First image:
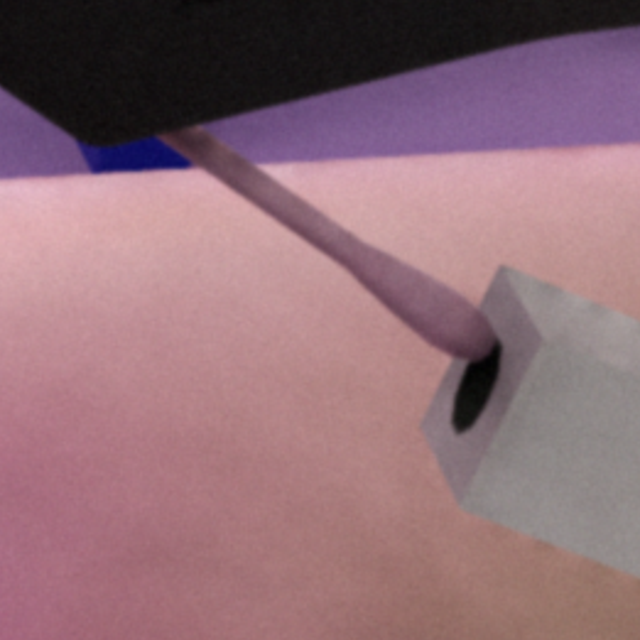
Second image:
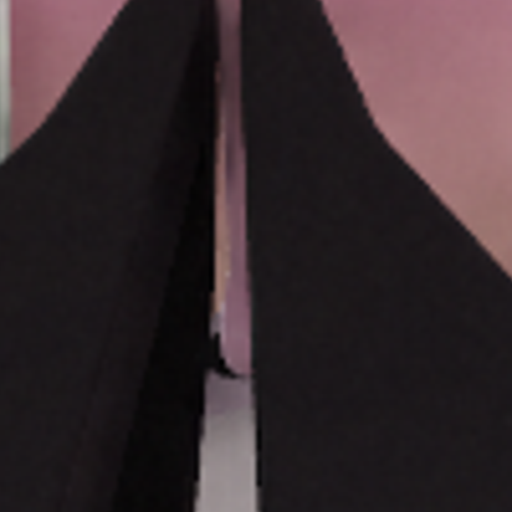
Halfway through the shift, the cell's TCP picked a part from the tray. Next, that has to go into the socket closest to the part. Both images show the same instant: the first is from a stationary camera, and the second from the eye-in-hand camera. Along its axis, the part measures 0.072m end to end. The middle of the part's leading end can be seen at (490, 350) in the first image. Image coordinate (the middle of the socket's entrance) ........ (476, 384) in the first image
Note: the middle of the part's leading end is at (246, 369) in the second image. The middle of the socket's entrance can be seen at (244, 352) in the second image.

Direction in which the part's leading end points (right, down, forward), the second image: [-0.04, 0.74, 0.67]
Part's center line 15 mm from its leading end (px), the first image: (332, 238)
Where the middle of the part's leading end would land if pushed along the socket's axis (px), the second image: (246, 374)
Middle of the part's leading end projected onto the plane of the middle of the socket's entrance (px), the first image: (497, 353)
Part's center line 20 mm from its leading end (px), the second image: (240, 210)
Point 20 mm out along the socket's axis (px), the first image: (221, 283)
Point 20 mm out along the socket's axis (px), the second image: (239, 153)
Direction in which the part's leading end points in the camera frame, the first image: [0.68, 0.48, 0.55]
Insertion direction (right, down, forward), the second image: [-0.03, 0.89, 0.46]

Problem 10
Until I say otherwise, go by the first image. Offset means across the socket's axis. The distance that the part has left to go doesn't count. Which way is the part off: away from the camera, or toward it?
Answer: toward

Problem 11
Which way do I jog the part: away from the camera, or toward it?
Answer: away

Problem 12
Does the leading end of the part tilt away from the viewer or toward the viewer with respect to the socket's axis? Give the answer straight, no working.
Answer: Away
